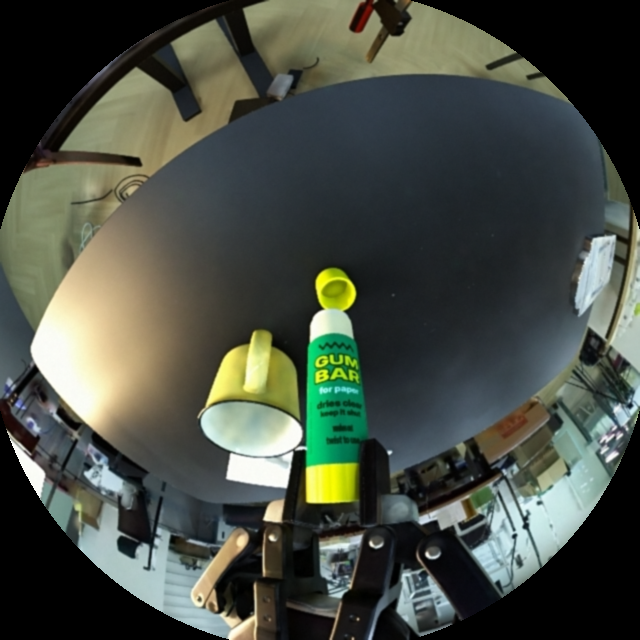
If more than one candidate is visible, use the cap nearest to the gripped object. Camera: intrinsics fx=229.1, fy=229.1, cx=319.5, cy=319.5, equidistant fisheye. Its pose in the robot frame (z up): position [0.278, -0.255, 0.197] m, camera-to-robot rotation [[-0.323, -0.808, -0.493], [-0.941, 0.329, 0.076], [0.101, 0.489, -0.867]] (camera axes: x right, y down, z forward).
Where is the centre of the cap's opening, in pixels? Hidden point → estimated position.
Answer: [337, 295]
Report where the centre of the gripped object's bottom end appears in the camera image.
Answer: [330, 321]
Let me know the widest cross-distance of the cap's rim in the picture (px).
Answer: 34 px
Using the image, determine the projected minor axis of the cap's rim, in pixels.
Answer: 30 px
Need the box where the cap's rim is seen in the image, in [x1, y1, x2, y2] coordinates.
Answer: [320, 279, 353, 310]
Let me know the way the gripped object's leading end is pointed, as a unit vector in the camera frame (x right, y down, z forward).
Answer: [-0.01, -0.71, 0.70]
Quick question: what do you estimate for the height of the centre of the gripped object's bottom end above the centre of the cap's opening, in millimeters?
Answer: 35 mm
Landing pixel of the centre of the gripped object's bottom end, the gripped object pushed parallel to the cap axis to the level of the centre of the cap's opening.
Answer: [324, 300]
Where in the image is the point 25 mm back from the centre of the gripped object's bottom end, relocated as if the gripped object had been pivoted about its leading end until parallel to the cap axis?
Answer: [336, 342]
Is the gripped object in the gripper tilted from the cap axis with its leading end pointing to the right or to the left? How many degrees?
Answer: right, 10°
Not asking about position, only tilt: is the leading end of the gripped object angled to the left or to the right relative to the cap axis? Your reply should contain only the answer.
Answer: right
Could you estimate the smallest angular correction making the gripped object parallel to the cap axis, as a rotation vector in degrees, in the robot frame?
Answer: [10, 13, 0]
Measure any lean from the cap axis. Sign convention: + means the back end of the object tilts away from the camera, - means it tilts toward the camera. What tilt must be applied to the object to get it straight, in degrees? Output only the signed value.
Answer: -14
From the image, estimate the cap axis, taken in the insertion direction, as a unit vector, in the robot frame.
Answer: [0.00, 0.00, -1.00]
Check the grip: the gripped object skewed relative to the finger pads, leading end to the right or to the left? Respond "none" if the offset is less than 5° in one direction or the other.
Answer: none
